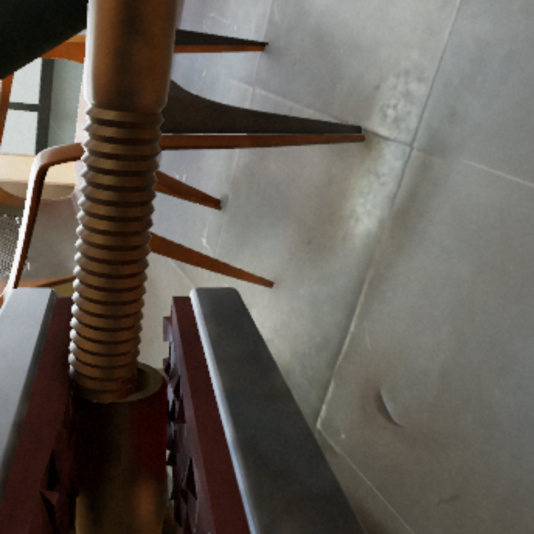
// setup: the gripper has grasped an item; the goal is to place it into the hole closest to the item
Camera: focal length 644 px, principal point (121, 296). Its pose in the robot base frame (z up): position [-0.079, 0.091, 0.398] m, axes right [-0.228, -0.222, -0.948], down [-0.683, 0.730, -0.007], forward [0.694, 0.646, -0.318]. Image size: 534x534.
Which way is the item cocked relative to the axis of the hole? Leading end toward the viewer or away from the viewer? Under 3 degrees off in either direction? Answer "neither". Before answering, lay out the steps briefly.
If it were straight, the item would be seen about 61° from end-on
It's seen about 59° from end-on
Its rear end leans 61 - 59 = 2° toward the viewer, so its leading end points away from the viewer
So: neither
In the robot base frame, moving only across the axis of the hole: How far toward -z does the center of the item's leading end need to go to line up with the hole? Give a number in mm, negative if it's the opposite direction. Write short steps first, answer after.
Move to the right ≈ 1.7 mm, along [-0.20, -0.22, -0.95]
Move away from the viewer ≈ 4.4 mm, along [0.90, 0.35, -0.27]
z: 1.7 × -0.95 + 4.4 × -0.27 = -2.8 mm
So: 2.8
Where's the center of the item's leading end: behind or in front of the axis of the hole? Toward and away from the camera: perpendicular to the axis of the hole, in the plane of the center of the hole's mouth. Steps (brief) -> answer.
Leading end at (101, 390), hole at (118, 379)
Gap along the axis ≈ 1.2 mm
Pushed straight in, it lands at (101, 402)
Its miss has a component of 22.4 px toward the viewer
Scale that way ≈ 5.13 px/mm
Offset = 22.4 / 5.13 = 4.4 mm
So: in front
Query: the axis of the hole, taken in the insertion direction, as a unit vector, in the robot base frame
[-0.39, 0.91, -0.13]
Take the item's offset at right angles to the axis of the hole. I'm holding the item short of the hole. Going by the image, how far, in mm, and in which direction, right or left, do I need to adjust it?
1.7 mm, right
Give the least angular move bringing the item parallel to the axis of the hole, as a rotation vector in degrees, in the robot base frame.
[-4, -1, 3]
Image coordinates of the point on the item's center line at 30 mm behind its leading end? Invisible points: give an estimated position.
(129, 44)
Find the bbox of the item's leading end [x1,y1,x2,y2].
[66, 373, 135, 409]
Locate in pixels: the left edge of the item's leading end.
(66, 388)
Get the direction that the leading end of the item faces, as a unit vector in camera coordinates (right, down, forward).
[-0.08, 0.92, 0.38]
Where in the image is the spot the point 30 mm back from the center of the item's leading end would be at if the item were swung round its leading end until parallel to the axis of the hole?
(93, 42)
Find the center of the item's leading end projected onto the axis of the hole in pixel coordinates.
(118, 368)
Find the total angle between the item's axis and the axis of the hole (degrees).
5 degrees
